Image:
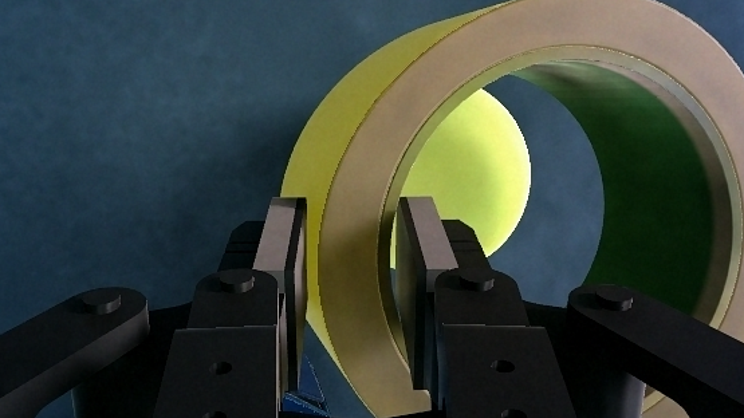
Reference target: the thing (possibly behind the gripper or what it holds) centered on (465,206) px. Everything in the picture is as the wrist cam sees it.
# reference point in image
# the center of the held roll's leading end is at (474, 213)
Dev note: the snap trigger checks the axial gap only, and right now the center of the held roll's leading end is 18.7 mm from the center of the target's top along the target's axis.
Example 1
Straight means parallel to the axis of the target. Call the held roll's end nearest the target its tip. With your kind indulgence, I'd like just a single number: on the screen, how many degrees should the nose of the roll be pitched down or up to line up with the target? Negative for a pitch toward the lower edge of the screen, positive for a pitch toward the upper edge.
+11.0°
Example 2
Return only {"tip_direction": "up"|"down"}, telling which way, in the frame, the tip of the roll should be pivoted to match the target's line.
{"tip_direction": "up"}
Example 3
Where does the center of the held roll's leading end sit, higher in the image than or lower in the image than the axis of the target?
higher
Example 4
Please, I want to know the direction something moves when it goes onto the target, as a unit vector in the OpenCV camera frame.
[-0.23, -0.30, 0.93]
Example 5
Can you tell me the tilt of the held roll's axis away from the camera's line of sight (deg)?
24.2 degrees
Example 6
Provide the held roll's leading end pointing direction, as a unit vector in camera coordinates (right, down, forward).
[-0.22, -0.11, 0.97]
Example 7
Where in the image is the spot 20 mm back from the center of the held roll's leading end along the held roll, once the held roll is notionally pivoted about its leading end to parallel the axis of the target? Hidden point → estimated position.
(507, 240)
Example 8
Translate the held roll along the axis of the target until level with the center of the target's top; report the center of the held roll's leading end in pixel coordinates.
(449, 192)
